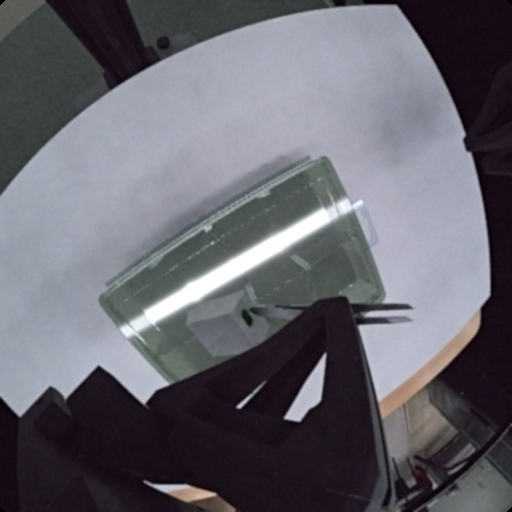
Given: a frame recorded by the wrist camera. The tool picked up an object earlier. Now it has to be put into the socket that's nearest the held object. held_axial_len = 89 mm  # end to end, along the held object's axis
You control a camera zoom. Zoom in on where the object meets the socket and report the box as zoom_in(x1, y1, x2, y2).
zoom_in(220, 260, 320, 360)
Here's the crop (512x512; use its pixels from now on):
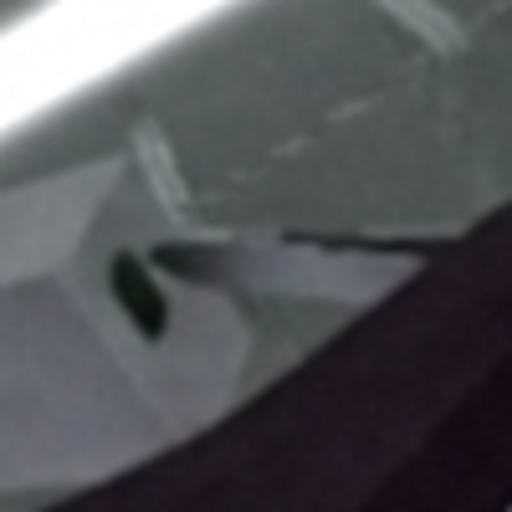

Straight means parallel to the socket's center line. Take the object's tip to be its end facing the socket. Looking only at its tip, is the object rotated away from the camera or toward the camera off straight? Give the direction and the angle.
Away from the camera, 17°

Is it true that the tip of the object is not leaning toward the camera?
Yes

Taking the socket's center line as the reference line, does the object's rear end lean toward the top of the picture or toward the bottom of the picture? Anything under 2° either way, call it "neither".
down

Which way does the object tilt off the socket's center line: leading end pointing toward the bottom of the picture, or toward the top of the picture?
up
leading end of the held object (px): [152, 257]
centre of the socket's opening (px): [139, 295]
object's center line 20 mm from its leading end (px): [281, 263]
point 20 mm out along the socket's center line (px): [291, 258]
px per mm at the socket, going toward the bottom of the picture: 8.8
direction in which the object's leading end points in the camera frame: [-0.66, 0.13, 0.74]
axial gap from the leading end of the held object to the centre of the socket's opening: 3.1 mm
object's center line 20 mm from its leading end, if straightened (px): [306, 215]
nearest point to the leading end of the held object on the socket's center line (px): [162, 290]
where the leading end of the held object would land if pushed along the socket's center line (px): [130, 262]
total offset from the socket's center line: 3.9 mm
